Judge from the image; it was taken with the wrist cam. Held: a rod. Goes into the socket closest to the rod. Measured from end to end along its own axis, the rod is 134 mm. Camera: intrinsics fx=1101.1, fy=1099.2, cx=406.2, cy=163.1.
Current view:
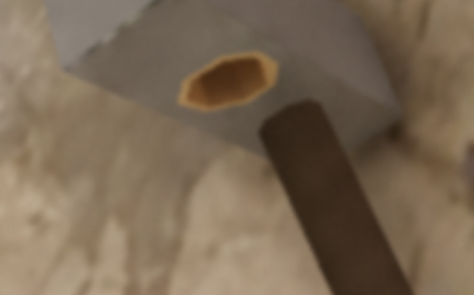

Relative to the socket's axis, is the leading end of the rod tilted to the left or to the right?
left
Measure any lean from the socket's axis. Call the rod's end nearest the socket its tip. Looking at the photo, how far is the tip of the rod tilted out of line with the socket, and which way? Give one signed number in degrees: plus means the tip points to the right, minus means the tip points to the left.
-5°
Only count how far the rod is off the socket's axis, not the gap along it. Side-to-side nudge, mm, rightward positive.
-7.7 mm
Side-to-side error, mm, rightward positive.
7.7 mm
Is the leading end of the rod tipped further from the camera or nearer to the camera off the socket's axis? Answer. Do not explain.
nearer
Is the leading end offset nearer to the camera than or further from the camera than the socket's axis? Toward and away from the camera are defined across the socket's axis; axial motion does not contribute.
further
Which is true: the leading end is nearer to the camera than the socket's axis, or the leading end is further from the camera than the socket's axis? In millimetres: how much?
2.3 mm further
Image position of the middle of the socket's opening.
(228, 83)
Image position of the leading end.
(289, 117)
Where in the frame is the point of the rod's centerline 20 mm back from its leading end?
(337, 218)
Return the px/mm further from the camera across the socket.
3.3
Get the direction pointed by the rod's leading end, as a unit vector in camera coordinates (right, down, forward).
[-0.43, -0.85, 0.31]
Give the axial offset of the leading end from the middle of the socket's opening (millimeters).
9.1
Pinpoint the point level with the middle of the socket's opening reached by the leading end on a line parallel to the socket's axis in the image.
(273, 75)
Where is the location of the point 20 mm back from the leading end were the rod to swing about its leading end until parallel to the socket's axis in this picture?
(326, 216)
